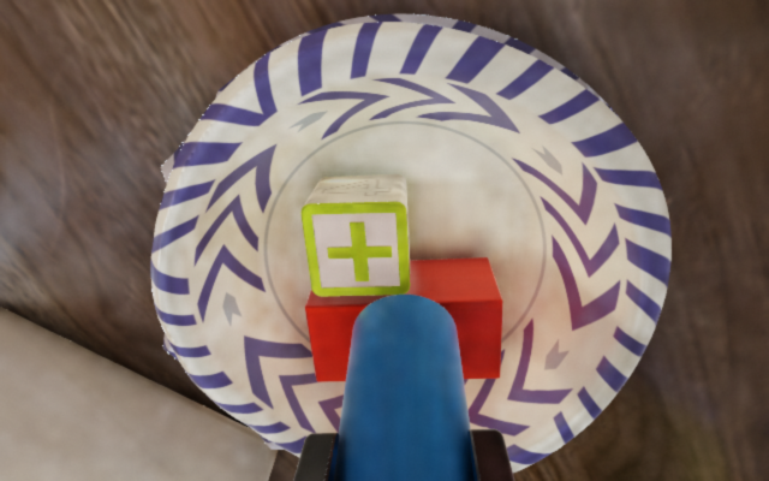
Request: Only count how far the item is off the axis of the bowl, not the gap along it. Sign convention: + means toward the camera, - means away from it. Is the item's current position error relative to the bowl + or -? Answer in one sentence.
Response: The error is -.
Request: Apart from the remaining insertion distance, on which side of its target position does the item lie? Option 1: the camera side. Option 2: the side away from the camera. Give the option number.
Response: 2
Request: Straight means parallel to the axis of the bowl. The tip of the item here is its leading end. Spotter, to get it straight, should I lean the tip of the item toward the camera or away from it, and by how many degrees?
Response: Away from the camera, 7.8°
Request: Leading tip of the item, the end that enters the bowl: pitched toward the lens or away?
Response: Toward the lens
